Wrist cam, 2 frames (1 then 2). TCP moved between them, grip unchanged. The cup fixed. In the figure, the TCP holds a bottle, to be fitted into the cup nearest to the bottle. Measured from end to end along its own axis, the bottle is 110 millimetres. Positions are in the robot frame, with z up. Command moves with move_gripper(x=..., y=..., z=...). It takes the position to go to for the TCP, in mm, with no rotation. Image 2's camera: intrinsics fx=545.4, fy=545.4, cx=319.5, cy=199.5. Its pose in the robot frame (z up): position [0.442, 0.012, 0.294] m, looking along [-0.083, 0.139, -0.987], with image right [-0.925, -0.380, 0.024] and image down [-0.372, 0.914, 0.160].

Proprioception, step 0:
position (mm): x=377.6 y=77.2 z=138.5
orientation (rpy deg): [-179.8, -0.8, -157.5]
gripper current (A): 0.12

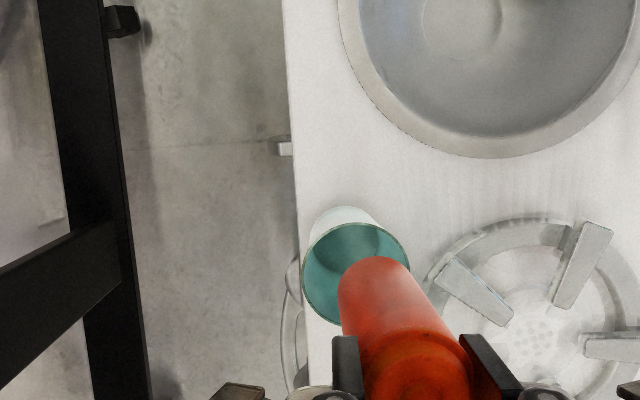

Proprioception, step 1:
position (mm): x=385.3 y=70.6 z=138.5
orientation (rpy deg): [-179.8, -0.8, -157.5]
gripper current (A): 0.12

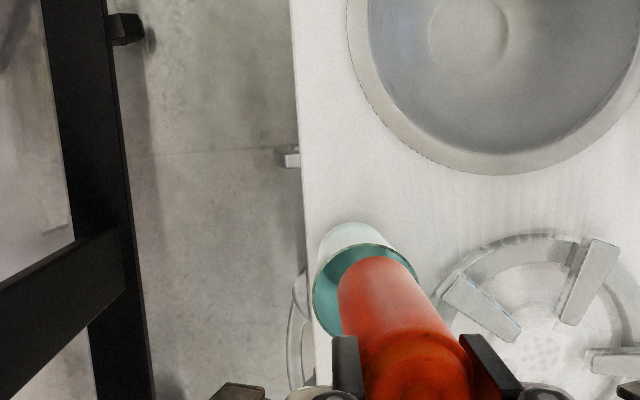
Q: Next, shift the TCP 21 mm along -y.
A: move_gripper(x=385.3, y=49.6, z=138.5)
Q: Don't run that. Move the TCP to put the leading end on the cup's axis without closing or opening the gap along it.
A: move_gripper(x=388.6, y=73.6, z=138.5)
